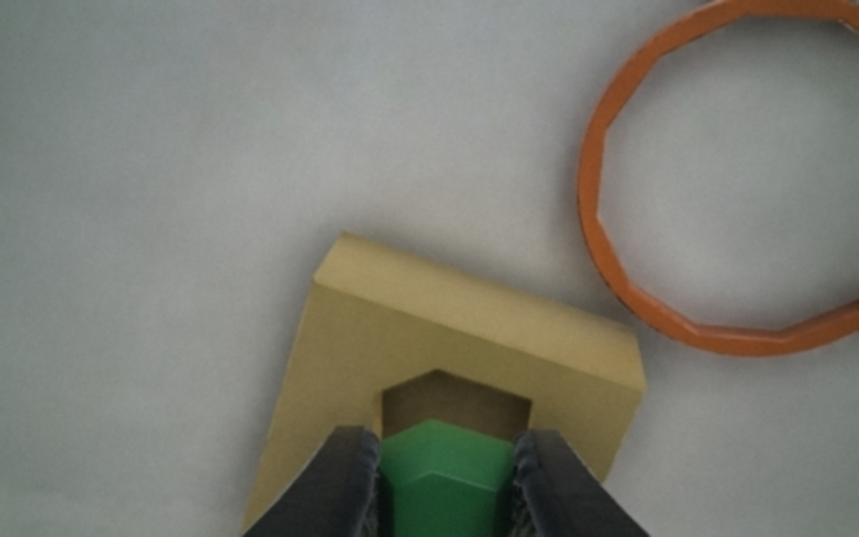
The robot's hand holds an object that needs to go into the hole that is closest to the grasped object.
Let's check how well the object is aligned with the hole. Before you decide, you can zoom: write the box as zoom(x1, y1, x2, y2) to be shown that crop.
zoom(340, 207, 670, 537)
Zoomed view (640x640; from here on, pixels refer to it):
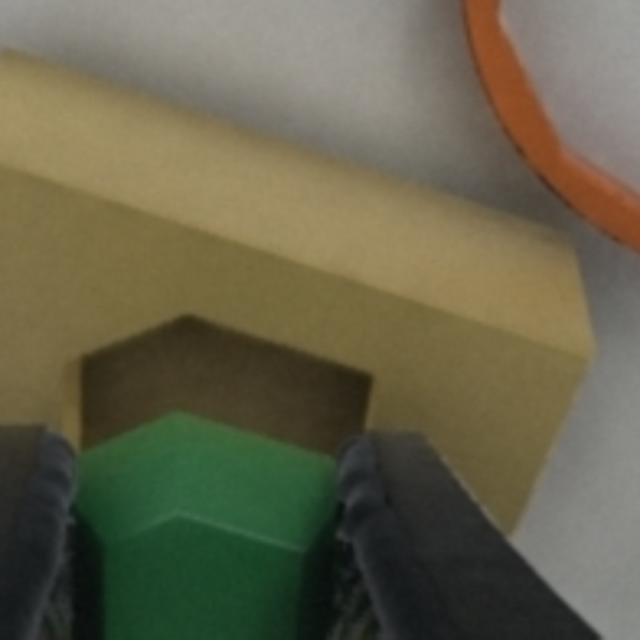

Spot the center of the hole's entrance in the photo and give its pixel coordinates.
(209, 450)

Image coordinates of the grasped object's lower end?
(197, 513)

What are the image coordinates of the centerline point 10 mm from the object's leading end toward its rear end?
(197, 575)

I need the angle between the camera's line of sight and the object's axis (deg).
22

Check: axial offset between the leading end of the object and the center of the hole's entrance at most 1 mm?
No

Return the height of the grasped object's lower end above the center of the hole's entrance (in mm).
8

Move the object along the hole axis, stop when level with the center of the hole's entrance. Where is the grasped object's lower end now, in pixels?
(208, 454)

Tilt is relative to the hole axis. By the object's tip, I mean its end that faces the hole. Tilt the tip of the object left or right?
Right

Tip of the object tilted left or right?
Left

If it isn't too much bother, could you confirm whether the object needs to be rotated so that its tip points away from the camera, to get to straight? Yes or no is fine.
No

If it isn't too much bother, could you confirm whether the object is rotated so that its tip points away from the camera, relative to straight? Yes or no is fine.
Yes

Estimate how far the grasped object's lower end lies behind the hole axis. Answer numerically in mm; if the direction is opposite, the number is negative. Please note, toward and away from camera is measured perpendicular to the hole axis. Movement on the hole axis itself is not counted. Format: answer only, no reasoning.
0

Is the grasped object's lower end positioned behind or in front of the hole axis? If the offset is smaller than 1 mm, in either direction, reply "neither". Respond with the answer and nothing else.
neither

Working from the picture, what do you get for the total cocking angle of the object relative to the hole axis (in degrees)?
11
